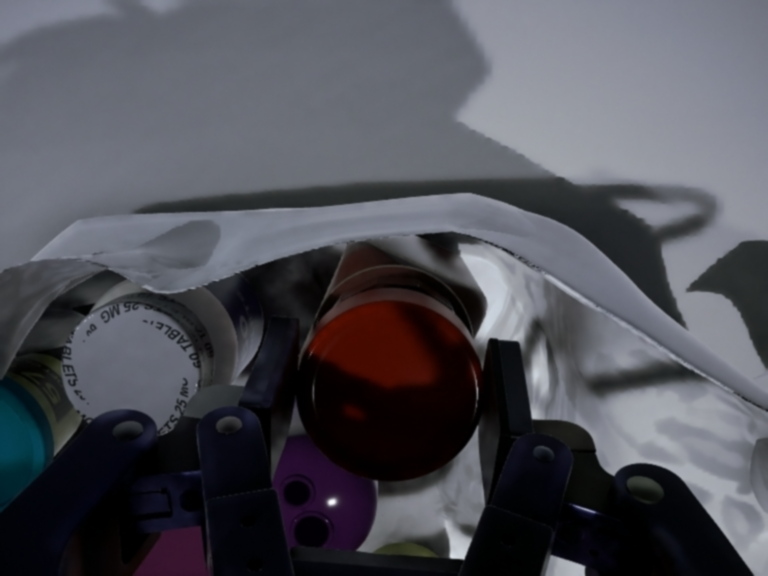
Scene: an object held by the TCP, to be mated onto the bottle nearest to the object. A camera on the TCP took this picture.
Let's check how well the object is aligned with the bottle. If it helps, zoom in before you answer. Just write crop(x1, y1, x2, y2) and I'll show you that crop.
crop(210, 180, 520, 490)
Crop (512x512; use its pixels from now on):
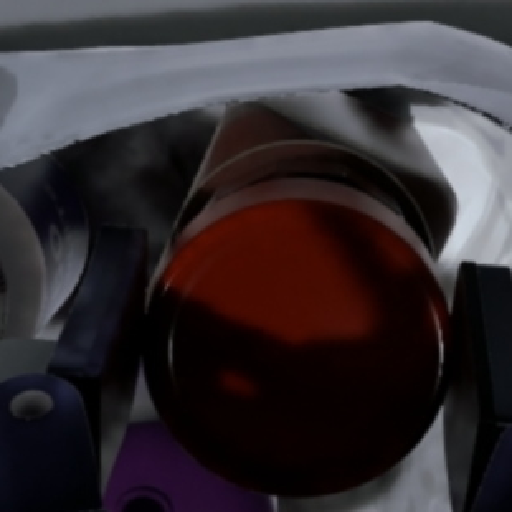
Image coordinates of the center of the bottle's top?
[301, 294]
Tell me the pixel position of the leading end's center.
[298, 323]
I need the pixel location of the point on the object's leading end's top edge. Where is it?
[298, 177]
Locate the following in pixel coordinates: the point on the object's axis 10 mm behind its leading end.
[298, 345]
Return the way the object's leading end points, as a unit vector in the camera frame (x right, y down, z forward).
[0.01, -0.21, 0.98]
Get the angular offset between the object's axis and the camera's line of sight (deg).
18°
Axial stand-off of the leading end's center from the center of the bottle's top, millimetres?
Unclear when looking along the axis: probably 0 to 7 mm. A look from the side would help.
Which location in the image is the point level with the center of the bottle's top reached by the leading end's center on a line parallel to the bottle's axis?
[298, 318]
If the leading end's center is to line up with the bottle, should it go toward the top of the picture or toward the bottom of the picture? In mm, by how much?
up, 4 mm
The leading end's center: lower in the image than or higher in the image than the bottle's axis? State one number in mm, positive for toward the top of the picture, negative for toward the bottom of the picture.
-4
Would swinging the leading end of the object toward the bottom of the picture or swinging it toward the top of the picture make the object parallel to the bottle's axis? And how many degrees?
down, 2°
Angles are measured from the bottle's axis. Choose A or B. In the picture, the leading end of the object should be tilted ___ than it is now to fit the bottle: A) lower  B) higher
A
